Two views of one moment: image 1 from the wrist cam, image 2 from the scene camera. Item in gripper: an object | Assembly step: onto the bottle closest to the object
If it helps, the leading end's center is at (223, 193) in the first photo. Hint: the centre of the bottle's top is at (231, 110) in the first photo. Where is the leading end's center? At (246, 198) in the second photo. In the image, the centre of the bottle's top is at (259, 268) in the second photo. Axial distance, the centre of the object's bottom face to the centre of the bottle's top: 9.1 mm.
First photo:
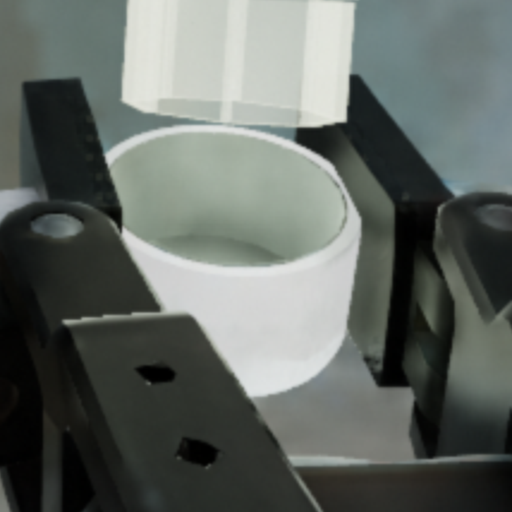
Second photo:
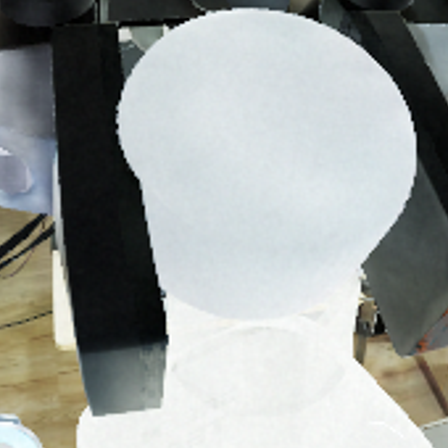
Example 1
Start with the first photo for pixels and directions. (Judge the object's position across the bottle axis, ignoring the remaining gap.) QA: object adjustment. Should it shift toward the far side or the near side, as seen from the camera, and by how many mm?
Far side, 2.9 mm
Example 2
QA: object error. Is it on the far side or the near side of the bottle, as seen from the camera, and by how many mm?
Near side, 2.9 mm
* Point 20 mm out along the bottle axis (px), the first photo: (218, 283)
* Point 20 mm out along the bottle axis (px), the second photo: (260, 133)
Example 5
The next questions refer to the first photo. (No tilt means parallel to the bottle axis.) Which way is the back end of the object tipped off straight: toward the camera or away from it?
The back end is tipped away from the camera.
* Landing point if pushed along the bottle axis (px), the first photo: (229, 113)
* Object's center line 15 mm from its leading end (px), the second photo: (271, 125)
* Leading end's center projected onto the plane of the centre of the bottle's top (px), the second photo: (246, 254)
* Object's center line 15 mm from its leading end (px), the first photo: (213, 301)
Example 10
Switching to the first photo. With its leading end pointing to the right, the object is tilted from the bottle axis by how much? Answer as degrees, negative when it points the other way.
1
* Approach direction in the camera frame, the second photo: [-0.03, 0.76, 0.65]
